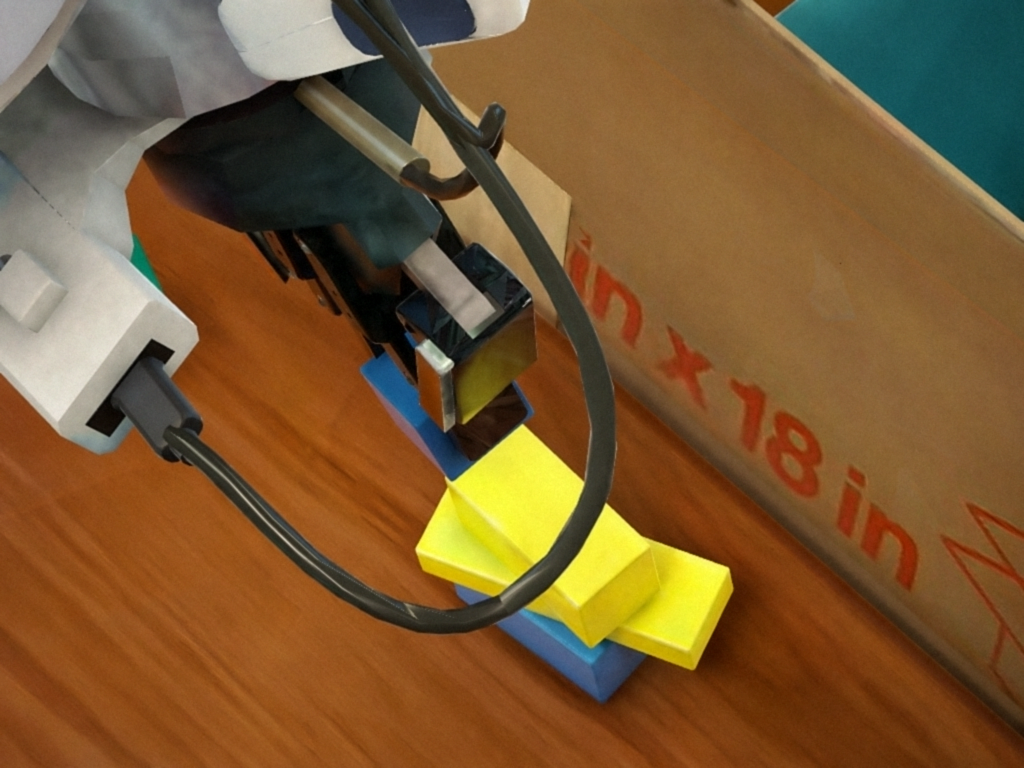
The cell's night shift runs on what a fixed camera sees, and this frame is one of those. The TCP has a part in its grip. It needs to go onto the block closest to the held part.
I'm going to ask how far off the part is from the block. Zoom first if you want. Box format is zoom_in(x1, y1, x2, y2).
zoom_in(250, 268, 750, 768)
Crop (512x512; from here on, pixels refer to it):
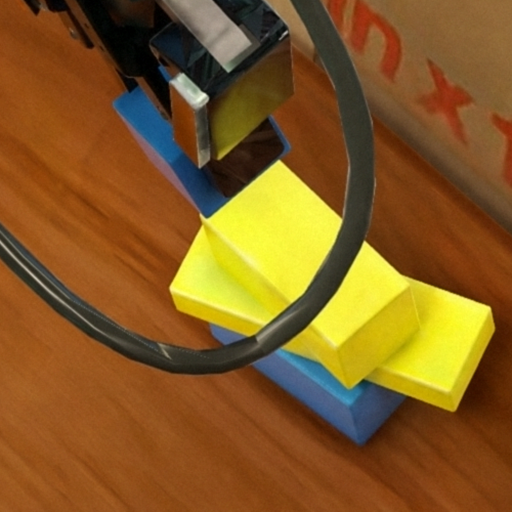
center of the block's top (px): [303, 248]
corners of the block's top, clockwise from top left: [197, 213], [271, 150], [411, 283], [336, 348]
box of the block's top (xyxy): [197, 150, 411, 348]
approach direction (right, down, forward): [0.14, 0.49, 0.86]
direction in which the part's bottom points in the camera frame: [0.33, 0.54, 0.78]
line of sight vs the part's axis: 39°
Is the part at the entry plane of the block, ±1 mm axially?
no
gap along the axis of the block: 65 mm
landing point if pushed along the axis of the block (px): [254, 265]
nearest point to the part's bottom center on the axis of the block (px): [272, 136]
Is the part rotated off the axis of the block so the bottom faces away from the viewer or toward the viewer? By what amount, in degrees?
8° toward
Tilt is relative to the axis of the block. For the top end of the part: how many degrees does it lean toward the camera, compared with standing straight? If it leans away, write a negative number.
-8°
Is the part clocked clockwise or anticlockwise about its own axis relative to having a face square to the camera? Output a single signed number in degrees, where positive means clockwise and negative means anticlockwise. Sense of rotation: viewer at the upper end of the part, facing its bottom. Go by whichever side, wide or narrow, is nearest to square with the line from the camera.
-9
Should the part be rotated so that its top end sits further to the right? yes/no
yes
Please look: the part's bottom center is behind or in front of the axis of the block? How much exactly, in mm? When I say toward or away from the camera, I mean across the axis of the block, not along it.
1 mm in front
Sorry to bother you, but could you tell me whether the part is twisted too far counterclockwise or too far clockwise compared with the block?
Clockwise
